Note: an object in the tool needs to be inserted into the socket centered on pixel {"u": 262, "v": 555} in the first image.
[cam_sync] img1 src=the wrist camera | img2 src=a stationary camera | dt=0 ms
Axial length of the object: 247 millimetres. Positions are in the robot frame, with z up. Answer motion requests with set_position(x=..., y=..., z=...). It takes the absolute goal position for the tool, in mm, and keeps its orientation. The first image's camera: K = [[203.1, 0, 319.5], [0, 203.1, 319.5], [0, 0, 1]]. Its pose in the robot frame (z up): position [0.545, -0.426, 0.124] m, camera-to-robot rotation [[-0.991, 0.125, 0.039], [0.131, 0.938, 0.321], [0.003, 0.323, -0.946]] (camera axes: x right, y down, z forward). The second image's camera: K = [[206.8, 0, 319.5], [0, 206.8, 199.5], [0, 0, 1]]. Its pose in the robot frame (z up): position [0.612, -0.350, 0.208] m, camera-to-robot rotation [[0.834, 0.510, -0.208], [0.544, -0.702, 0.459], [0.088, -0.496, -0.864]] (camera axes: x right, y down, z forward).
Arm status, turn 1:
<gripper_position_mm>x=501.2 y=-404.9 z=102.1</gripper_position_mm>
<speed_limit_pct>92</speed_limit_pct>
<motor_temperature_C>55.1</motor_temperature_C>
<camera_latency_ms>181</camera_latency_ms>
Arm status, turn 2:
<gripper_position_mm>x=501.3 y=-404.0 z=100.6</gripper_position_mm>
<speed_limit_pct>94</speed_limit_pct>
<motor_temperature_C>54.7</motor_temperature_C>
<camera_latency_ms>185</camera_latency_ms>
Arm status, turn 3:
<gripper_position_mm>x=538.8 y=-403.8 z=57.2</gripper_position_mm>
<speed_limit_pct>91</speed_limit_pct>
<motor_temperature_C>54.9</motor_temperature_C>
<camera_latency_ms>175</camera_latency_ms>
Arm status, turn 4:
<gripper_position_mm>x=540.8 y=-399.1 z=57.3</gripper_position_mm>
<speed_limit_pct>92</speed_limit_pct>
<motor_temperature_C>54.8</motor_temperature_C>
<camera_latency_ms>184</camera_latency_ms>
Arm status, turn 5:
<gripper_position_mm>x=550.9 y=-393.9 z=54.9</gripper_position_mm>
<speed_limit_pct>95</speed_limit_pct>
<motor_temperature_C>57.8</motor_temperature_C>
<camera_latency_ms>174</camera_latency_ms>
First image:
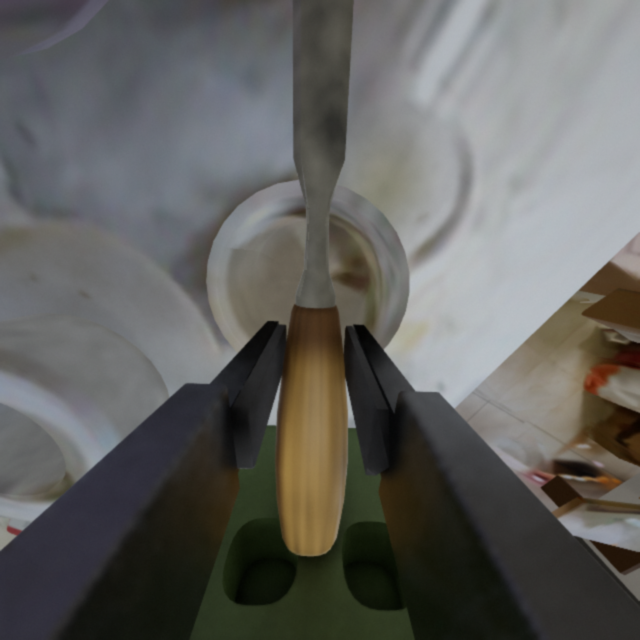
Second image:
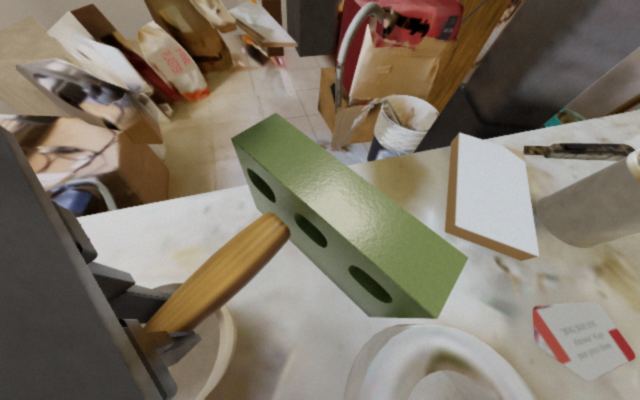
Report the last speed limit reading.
95%
